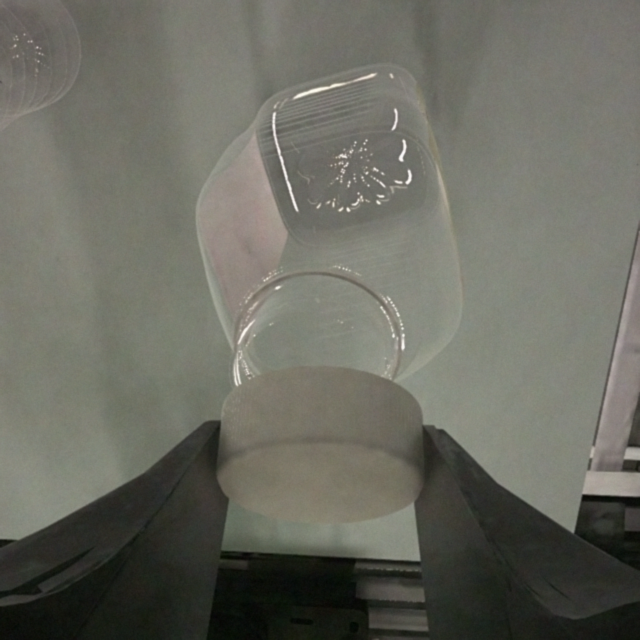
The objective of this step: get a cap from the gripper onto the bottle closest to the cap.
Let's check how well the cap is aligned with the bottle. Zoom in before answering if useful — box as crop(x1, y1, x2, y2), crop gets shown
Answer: crop(180, 240, 540, 600)
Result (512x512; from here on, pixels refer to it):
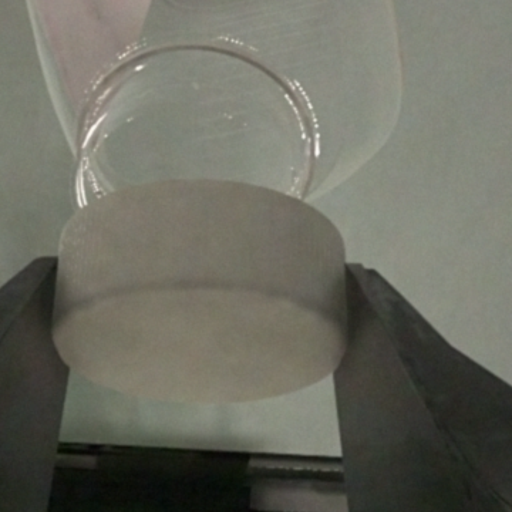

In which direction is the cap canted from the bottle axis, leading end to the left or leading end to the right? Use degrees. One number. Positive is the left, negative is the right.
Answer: +6

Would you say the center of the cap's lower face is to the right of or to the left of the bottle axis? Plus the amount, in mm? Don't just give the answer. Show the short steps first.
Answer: Leading end at (202, 254), bottle at (186, 202)
Gap along the axis ≈ 13.7 mm
Pushed straight on, it lands at (209, 205)
Its miss has a component of 22.5 px to the right
Scale that way ≈ 6.12 px/mm
Offset = 22.5 / 6.12 = 3.7 mm
Answer: Right, 3.7 mm

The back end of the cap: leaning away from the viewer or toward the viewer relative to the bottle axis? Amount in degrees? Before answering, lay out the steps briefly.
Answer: If it were straight, the cap would be seen about 36° from end-on
It's seen about 62° from end-on
Its back end leans 62 - 36 = 26° away from the viewer, so its leading end points toward the viewer
Answer: Away, 26°

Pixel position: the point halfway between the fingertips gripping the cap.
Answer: (200, 259)

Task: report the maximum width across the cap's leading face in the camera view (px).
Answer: 285 px

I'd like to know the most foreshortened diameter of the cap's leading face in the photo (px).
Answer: 137 px

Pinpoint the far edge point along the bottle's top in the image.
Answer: (173, 293)

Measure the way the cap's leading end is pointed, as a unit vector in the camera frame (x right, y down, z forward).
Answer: [0.03, -0.81, 0.59]
